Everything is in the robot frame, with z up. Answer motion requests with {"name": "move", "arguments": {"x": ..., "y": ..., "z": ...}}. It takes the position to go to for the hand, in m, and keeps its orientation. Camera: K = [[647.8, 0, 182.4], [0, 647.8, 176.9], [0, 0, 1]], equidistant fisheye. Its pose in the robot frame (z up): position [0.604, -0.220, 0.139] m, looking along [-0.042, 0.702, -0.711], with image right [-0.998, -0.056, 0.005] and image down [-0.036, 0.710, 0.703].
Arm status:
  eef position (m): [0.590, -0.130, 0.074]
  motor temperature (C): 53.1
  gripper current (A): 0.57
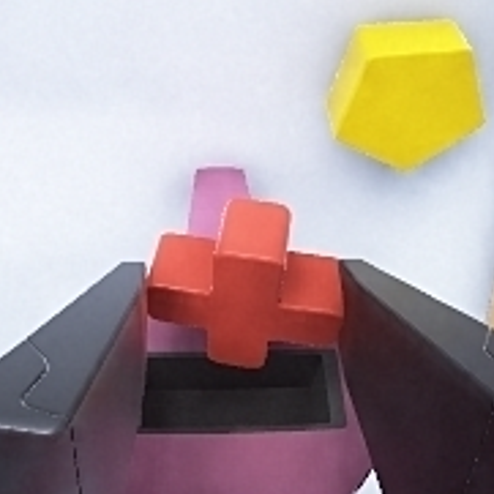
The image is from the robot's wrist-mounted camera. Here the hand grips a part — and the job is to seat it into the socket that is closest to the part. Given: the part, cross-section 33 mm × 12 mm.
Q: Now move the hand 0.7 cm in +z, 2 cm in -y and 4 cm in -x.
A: {"name": "move", "arguments": {"x": 0.550, "y": -0.150, "z": 0.081}}
